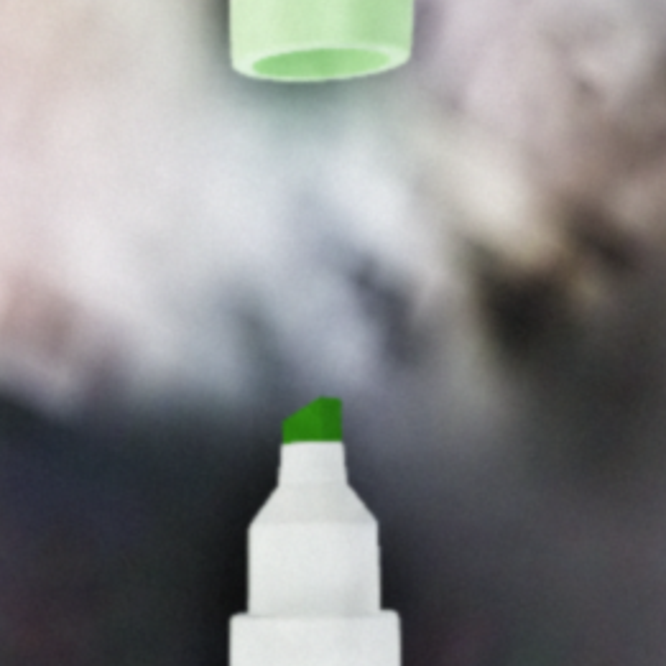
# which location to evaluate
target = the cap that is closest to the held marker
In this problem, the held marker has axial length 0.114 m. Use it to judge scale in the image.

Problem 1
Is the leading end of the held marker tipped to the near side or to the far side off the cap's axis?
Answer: Far side
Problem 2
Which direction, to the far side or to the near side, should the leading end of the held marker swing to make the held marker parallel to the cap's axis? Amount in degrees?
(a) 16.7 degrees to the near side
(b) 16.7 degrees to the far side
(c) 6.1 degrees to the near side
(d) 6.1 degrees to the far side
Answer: c
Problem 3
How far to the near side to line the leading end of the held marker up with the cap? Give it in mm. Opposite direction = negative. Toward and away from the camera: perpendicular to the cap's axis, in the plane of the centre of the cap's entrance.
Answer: -2.2
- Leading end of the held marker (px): [316, 399]
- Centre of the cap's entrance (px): [320, 63]
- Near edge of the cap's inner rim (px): [320, 48]
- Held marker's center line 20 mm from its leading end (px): [318, 598]
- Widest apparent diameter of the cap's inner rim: 139 px
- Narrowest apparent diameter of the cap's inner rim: 28 px
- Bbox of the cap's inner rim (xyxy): [251, 48, 390, 77]
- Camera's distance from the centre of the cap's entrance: 16.6 cm
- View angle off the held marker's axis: 84.0 degrees
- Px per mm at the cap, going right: 10.4
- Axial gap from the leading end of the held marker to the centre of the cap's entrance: 32.0 mm
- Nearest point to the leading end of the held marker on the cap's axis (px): [317, 399]
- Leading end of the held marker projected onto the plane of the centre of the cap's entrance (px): [319, 58]
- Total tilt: 6.2 degrees
